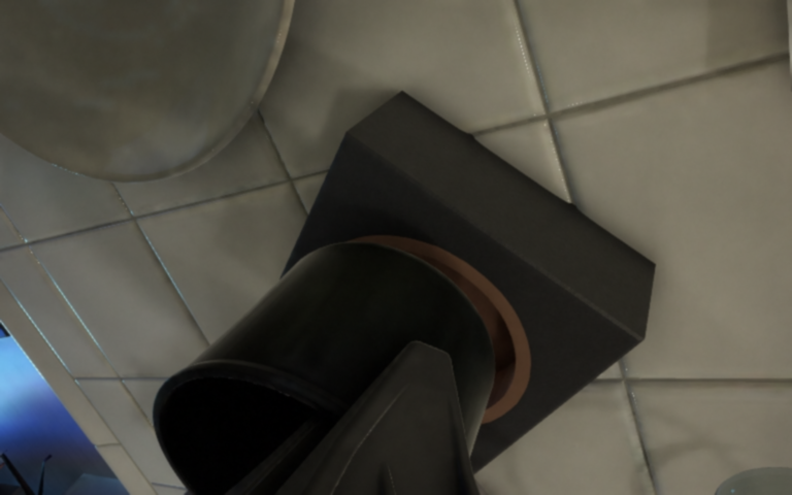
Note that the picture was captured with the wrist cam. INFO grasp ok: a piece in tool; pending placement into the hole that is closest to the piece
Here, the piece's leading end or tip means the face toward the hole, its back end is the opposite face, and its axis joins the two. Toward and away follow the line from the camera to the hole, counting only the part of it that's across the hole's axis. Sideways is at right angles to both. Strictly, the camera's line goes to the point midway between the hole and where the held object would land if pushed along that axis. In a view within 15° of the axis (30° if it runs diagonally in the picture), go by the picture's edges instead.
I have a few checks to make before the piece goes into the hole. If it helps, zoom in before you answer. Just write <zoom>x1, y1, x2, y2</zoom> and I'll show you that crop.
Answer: <zoom>130, 35, 590, 495</zoom>
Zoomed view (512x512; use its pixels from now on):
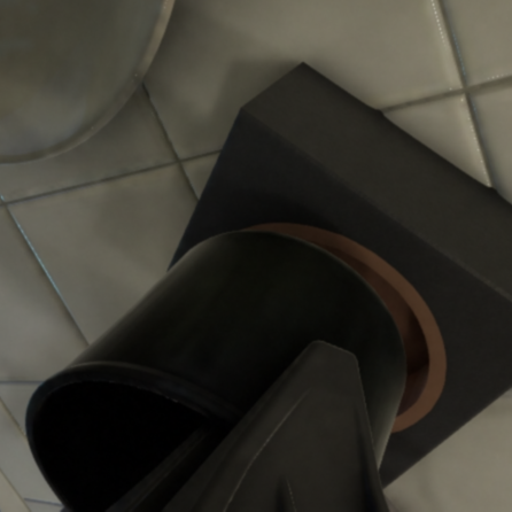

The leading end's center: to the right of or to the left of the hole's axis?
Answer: left

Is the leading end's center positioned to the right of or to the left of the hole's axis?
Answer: left

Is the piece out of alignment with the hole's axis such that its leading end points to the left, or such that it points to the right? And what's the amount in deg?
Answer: 1.3° left

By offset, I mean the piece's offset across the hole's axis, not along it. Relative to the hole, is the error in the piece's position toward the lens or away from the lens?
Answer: Toward the lens

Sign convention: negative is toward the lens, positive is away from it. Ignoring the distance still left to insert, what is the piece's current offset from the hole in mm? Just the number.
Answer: -13.9
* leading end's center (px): (287,331)
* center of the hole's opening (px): (313,338)
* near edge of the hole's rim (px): (365,263)
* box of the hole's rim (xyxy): [211, 238, 429, 425]
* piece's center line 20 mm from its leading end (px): (256,379)
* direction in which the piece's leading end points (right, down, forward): [0.39, -0.51, 0.76]
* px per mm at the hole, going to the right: 3.2
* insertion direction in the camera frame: [0.41, -0.50, 0.76]
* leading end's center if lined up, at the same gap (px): (291,372)
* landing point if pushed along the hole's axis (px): (310,298)
